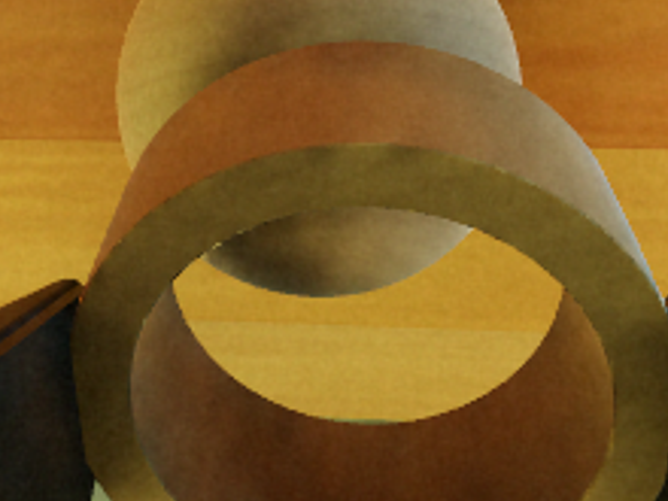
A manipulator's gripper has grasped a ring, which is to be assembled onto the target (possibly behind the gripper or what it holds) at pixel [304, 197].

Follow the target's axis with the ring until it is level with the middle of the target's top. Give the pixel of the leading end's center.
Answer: (363, 245)
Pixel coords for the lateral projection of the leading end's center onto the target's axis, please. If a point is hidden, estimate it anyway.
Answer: (301, 221)
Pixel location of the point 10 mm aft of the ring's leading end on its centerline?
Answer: (364, 356)
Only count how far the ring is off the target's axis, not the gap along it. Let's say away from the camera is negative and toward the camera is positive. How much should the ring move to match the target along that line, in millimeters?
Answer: +4.3 mm
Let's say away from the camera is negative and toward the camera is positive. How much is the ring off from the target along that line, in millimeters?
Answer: -4.3 mm
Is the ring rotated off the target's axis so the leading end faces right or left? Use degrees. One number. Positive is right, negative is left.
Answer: -0.8
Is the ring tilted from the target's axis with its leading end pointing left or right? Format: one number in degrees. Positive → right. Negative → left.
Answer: -0.8
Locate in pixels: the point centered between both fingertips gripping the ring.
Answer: (351, 328)
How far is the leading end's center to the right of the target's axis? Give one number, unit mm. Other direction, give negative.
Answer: 5.2
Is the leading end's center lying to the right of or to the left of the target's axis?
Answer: Right
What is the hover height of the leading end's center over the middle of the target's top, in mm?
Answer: 3.5
